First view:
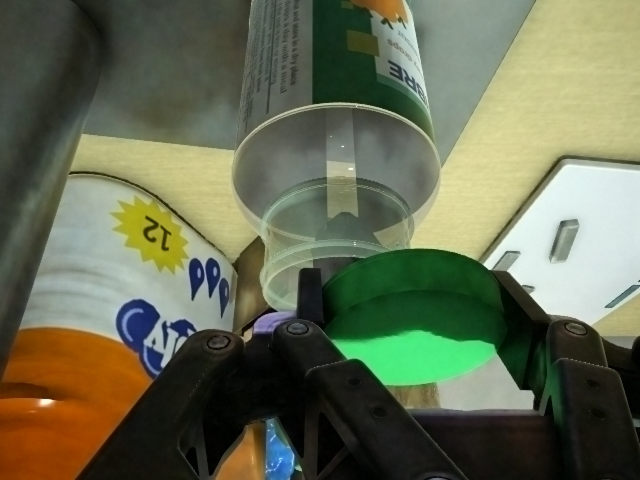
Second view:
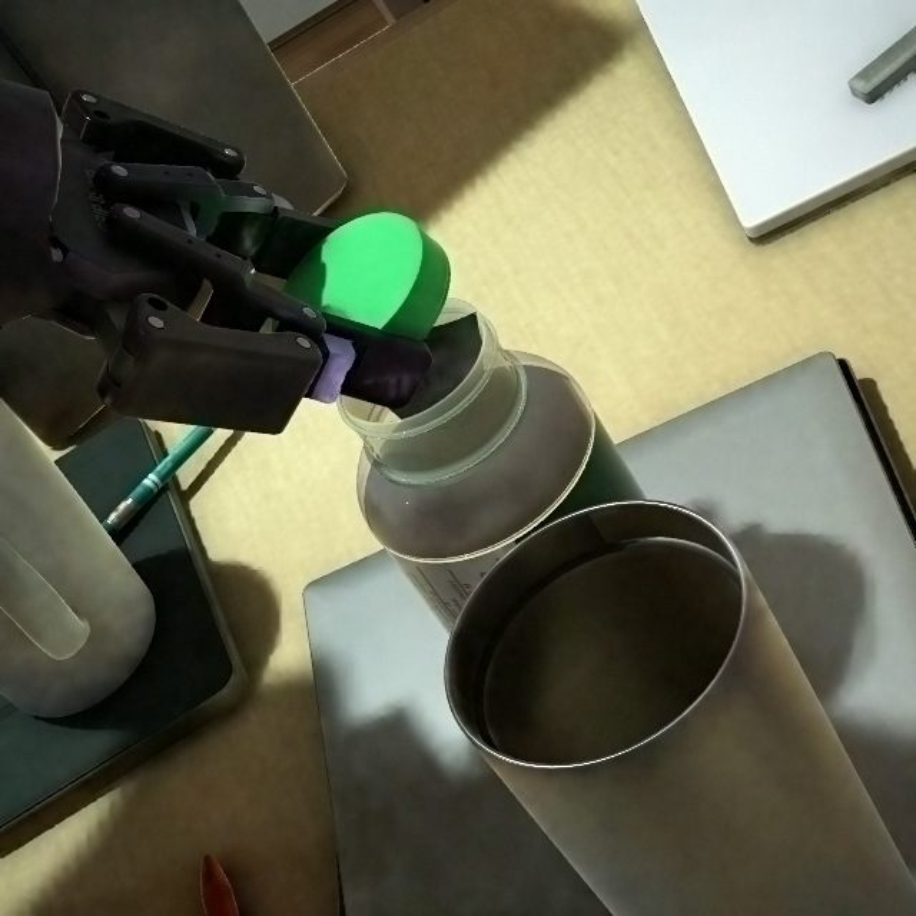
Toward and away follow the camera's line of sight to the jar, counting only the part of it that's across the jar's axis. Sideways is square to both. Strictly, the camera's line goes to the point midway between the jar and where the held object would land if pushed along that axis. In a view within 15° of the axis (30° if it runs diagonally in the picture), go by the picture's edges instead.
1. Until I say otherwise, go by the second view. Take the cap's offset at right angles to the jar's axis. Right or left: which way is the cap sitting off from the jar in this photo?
left

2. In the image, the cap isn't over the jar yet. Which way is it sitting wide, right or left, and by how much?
Left, 1.6 mm

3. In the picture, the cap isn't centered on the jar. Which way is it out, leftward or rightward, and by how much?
Leftward, 1.6 mm

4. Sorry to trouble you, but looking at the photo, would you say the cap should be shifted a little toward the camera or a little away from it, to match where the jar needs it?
toward

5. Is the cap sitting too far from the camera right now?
Yes

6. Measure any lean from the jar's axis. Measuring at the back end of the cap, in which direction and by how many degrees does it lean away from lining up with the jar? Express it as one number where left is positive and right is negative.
+9°

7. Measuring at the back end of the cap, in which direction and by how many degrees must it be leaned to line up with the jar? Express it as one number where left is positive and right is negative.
-9°
